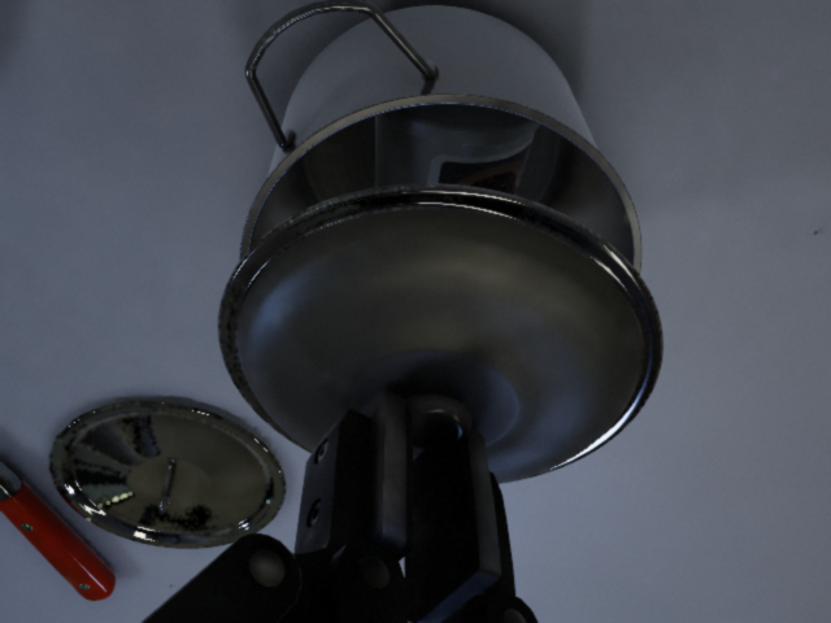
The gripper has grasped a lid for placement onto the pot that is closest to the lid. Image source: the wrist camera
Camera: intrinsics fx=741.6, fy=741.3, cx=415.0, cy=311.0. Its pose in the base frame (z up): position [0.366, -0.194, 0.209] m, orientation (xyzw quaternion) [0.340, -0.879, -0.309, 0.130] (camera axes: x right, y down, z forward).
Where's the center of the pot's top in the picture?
(440,284)
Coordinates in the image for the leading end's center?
(436,364)
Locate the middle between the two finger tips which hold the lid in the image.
(409,433)
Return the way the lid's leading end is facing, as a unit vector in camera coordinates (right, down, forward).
[0.07, -0.70, 0.71]
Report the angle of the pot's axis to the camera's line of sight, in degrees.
37°
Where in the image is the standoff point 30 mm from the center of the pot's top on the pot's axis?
(447,372)
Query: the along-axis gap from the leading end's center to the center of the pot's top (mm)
21 mm
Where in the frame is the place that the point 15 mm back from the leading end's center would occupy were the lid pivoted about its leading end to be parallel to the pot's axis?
(439,414)
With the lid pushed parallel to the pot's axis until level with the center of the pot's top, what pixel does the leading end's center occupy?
(432,303)
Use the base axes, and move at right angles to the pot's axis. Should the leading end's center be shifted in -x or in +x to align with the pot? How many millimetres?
+x, 3 mm
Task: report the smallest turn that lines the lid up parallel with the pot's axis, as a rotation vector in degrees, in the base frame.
[8, 0, 0]
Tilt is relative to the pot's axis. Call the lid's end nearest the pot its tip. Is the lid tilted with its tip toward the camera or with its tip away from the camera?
It's tilted 5° with its tip toward the camera.
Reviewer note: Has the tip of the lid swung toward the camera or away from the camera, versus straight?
The tip has swung 5° toward the camera.
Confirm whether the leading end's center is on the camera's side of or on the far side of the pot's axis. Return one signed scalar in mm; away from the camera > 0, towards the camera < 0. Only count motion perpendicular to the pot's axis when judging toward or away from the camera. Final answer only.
6
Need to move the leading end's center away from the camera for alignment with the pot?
no
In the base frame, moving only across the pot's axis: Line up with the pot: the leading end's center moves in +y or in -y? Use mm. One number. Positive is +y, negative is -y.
-5
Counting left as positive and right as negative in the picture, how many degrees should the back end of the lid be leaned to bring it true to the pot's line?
-6°
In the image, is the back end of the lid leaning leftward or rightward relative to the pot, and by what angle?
Leftward, 6°
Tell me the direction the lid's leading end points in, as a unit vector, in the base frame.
[0.00, -0.13, -0.99]
